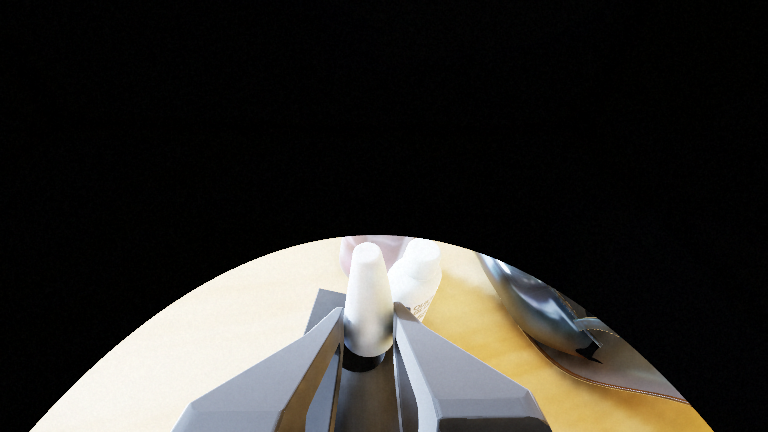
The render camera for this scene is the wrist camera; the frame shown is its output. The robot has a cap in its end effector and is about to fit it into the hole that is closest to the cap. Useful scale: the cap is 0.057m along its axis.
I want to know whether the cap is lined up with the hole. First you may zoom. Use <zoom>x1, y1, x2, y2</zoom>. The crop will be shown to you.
<zoom>270, 180, 480, 390</zoom>
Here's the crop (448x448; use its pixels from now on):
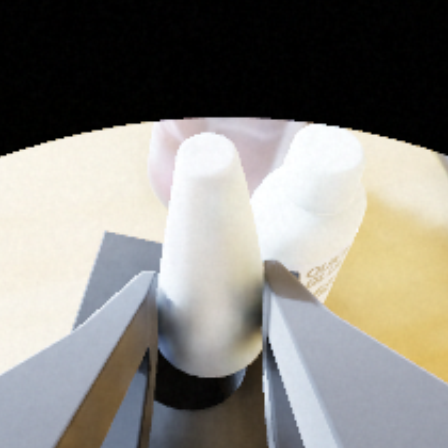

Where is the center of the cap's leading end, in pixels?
[211, 324]

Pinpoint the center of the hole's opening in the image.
[187, 353]

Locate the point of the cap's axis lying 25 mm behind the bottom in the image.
[209, 262]

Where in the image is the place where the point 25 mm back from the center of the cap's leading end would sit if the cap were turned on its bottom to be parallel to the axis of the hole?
[234, 250]

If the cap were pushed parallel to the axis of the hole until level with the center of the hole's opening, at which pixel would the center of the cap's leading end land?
[208, 334]

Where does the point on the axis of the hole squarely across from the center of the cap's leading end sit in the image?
[190, 344]

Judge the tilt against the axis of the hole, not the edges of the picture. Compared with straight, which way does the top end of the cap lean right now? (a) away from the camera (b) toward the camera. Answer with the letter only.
b

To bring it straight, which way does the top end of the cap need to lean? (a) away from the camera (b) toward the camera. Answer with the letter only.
a

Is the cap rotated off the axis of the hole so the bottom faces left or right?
right

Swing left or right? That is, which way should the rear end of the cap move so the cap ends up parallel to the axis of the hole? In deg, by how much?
8° right

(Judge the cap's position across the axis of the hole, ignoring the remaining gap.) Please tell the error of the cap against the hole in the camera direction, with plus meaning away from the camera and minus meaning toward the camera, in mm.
+5.5 mm

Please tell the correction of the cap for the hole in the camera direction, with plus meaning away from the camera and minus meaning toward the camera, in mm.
-5.5 mm

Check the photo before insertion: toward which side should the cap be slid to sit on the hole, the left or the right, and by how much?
The left, 2.9 mm

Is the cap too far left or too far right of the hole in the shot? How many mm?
Right, 2.9 mm
